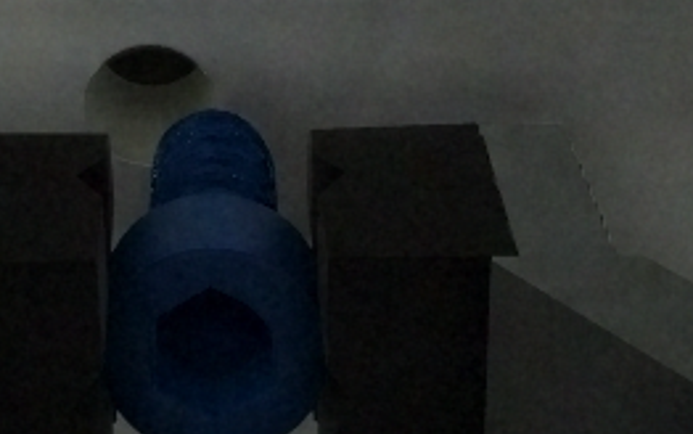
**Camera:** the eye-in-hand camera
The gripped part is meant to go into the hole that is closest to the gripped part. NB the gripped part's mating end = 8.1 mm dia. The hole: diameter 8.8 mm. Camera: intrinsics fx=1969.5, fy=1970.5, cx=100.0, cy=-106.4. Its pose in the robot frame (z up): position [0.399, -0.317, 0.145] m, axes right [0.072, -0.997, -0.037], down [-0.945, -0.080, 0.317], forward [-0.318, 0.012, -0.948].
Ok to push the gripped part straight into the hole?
No. Swing the gripped part's tail end 5 deg further from the camera, pivoting on its leading end. Move the gripped part 4 mm to the left and 3 mm nearer to the camera. Then guide it straight in.
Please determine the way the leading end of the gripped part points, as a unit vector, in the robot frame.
[-0.08, -0.03, -1.00]
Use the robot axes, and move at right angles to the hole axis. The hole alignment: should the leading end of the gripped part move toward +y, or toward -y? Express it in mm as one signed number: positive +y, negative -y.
5
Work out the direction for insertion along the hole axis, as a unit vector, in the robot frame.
[0.00, 0.00, -1.00]
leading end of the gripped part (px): (213, 167)
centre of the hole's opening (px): (149, 106)
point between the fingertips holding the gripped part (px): (210, 222)
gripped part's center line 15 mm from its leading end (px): (213, 258)
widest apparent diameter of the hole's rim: 128 px
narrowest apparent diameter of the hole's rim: 117 px
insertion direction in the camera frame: [0.04, -0.32, 0.95]
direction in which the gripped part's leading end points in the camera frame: [0.06, -0.23, 0.97]
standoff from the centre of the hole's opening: 4 mm
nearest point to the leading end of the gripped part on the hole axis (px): (149, 129)
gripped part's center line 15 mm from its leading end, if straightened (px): (217, 277)
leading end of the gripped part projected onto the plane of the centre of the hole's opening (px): (212, 143)
